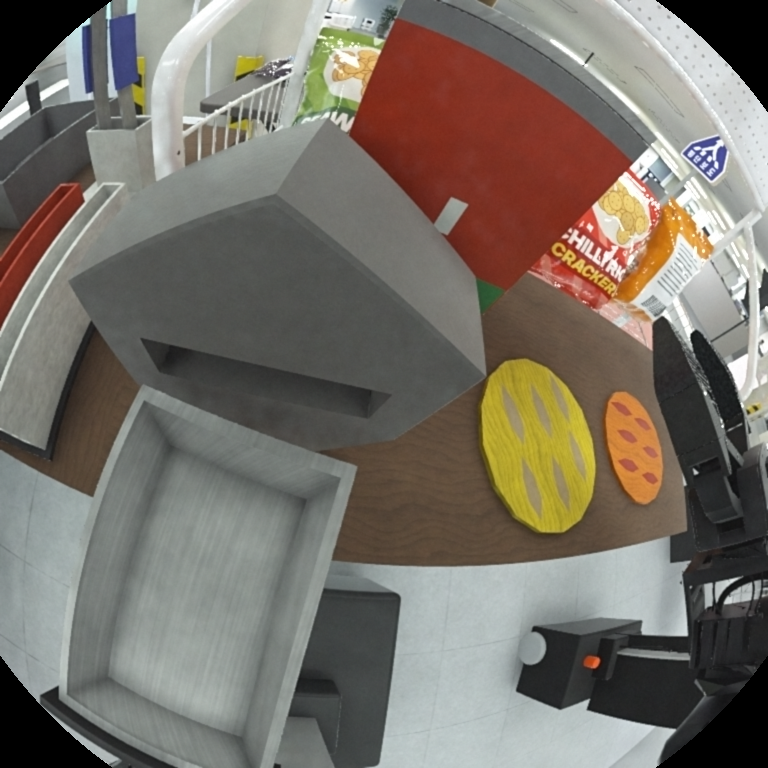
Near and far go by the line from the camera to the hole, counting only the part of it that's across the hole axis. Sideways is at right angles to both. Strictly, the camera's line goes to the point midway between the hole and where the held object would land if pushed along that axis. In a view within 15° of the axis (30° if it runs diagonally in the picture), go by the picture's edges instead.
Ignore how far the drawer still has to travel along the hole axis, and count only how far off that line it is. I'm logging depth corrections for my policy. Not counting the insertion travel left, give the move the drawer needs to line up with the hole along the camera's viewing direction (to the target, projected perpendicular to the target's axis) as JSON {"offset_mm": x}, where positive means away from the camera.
{"offset_mm": -9.6}
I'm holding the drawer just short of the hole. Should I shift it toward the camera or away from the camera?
I should shift it toward the camera.
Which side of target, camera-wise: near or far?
Far.
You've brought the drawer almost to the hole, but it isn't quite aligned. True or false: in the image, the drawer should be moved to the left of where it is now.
False
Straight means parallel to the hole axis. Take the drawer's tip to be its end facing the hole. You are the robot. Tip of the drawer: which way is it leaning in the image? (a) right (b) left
a
